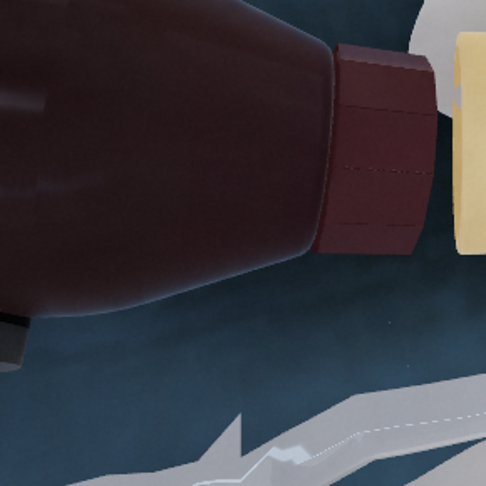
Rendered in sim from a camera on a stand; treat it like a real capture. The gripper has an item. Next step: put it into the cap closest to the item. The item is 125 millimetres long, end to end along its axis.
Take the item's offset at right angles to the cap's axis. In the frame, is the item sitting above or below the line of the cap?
Below
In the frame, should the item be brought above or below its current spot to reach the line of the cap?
Above
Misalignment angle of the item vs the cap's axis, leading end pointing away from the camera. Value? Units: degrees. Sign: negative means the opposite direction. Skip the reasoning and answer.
+11.5
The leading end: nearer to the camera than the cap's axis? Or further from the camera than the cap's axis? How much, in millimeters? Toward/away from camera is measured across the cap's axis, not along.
Unclear from this view: somewhere between 20 mm nearer and 8 mm further. I'd look again from closer, or from another side.
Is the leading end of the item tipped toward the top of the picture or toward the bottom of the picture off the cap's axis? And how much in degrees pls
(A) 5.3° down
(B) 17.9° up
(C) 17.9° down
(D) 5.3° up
A
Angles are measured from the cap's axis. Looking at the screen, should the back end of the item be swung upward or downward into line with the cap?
downward
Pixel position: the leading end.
[413, 155]
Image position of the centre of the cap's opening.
[456, 143]
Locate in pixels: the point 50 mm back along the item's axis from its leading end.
[77, 128]
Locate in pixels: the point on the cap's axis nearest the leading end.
[413, 143]
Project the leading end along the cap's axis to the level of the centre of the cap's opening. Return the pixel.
[457, 155]
